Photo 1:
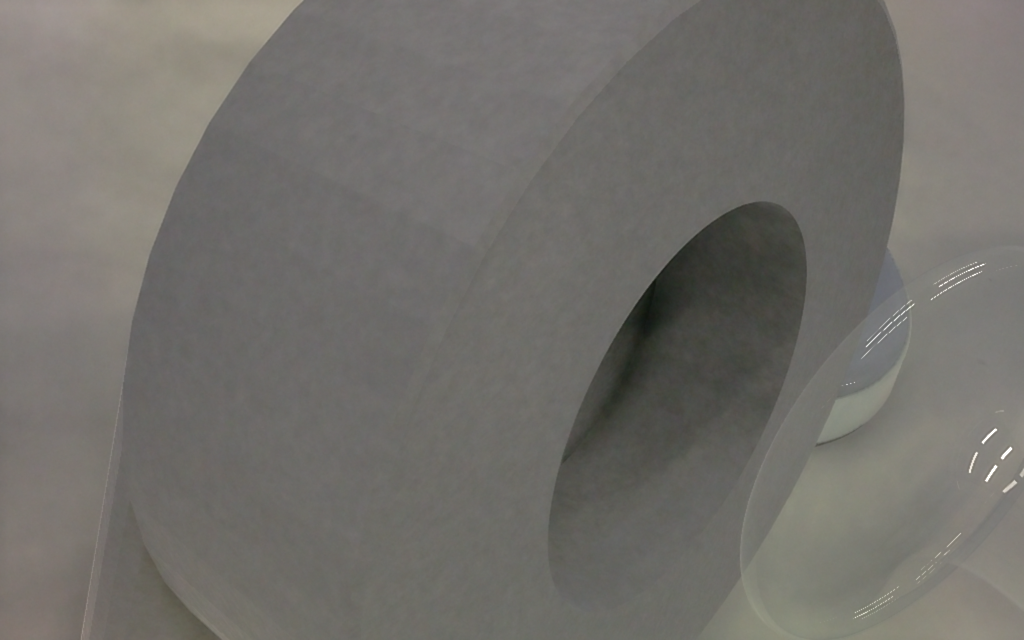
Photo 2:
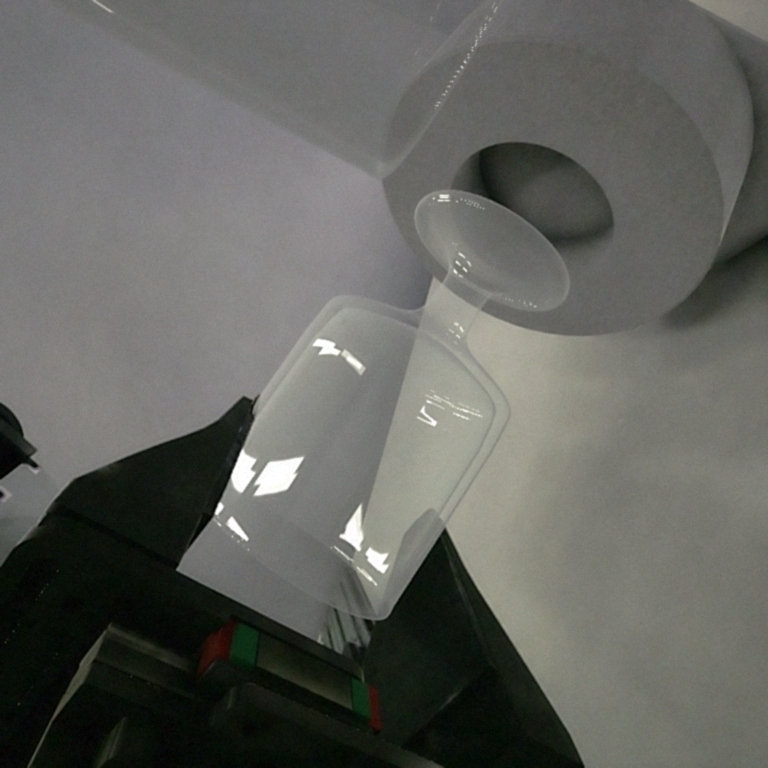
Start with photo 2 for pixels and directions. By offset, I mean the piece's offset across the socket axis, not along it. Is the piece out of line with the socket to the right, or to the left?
left

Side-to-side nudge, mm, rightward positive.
4.6 mm

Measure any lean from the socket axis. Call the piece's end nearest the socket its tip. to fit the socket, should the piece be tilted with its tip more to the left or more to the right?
left

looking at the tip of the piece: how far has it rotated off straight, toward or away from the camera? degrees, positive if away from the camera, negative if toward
-17°

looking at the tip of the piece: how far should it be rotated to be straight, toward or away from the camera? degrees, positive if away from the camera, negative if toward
+17°

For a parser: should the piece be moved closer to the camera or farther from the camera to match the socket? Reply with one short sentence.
It should be moved farther from the camera.

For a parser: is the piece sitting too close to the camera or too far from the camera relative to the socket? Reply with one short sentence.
It is too close to the camera.
